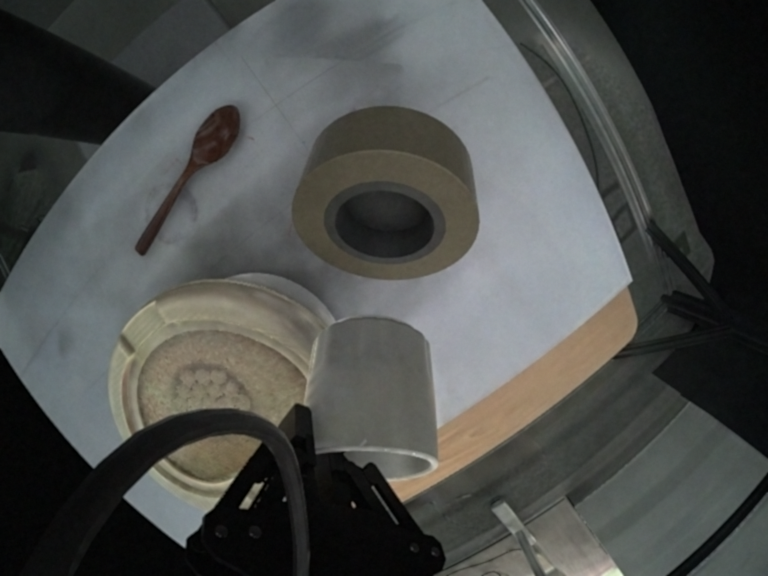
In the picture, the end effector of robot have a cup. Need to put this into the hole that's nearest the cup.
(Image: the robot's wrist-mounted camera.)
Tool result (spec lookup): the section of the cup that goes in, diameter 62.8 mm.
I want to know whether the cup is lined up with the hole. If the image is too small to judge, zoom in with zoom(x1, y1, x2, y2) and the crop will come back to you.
zoom(180, 150, 550, 520)
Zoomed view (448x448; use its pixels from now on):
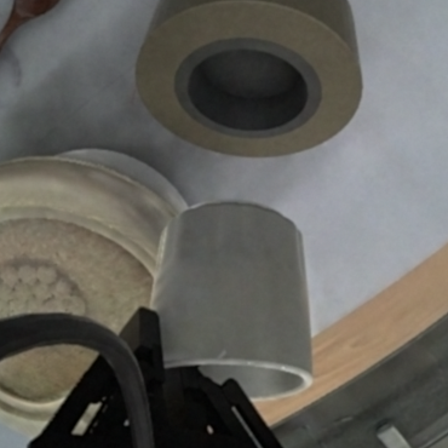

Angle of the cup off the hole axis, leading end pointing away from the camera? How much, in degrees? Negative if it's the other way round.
9

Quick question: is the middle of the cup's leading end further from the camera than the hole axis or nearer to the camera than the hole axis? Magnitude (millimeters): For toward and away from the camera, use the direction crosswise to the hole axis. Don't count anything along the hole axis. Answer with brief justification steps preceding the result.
Leading end at x=232, y=235, hole at x=247, y=94
Gap along the axis ≈ 83.2 mm
Pushed straight in, it lands at x=247, y=94
Its miss has a component of 0.7 px further from the camera
Scale that way ≈ 1.22 px/mm
Offset = 0.7 / 1.22 = 0.6 mm
So: further, 0.6 mm

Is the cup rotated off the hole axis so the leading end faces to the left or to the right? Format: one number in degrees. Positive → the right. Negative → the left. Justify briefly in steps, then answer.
Leading end at x=232, y=235
50 mm back along its center line: x=228, y=343
If it were straight, that would be at x=221, y=347
The difference has a component of 6.2 px to the right
At about 2.55 px/mm, that's 6.2 / 2.55 = 2.4 mm
Its rear end leans asin(2.4 / 50) = 3° that way, so its leading end points to the left
So: -3
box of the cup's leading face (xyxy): [171, 198, 294, 265]
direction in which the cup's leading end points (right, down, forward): [0.02, -0.75, 0.66]
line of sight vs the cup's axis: 58°
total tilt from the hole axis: 9°
